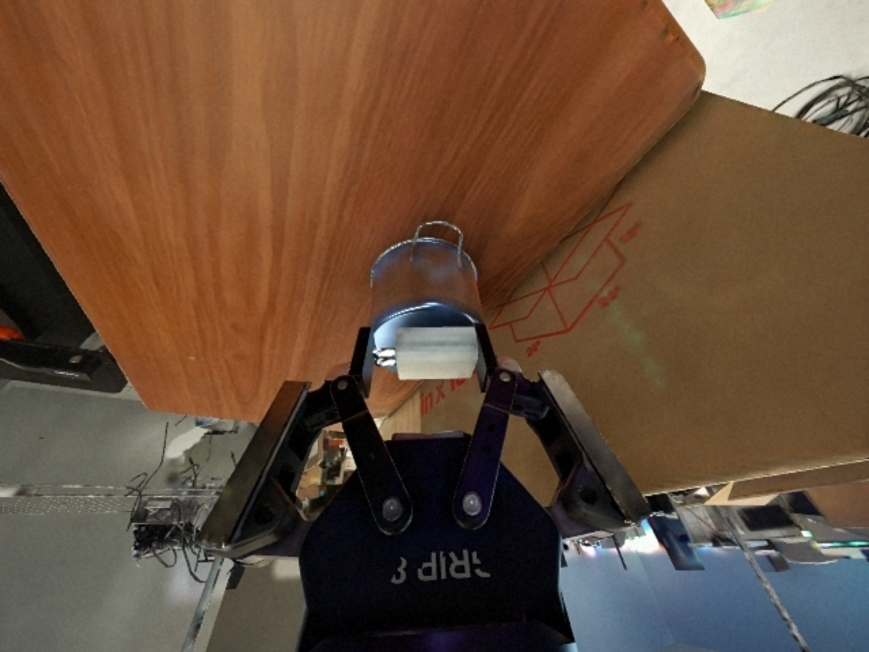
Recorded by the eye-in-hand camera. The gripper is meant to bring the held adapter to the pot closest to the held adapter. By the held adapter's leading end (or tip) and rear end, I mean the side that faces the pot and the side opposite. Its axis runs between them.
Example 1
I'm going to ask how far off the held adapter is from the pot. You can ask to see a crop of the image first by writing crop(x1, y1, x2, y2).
crop(260, 170, 540, 450)
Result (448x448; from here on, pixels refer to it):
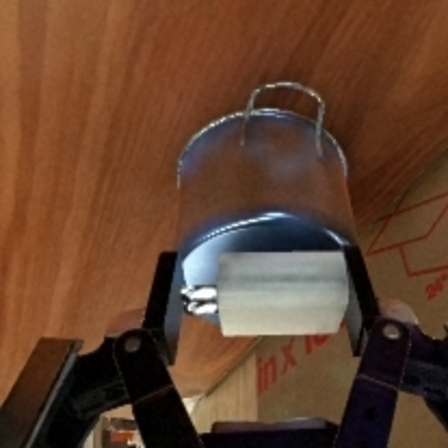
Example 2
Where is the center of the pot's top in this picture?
(268, 286)
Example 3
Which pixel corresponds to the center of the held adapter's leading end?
(279, 269)
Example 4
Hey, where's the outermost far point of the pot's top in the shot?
(272, 332)
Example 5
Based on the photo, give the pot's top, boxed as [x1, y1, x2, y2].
[173, 220, 360, 332]
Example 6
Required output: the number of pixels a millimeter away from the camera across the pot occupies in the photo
1.3
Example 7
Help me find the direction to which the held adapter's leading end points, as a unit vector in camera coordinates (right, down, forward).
[-0.04, -0.83, 0.55]
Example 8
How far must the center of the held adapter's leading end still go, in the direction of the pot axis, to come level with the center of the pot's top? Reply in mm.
5.5 mm
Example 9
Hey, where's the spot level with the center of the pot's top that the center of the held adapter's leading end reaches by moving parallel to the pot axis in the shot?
(278, 259)
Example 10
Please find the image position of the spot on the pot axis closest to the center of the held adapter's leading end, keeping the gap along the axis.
(269, 296)
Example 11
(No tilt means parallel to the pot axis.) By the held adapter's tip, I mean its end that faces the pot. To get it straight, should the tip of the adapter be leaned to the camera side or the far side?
Lean it 6° to the far side.
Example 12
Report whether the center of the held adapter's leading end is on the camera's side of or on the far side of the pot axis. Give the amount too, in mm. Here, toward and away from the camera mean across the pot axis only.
camera's side, 18.7 mm
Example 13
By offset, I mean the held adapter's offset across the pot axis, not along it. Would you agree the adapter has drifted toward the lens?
Yes
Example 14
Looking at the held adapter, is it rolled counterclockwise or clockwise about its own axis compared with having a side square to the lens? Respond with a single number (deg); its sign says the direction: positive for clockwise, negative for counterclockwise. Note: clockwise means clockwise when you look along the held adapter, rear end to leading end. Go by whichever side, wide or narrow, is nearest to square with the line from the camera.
+4
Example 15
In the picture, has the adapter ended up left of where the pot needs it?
No
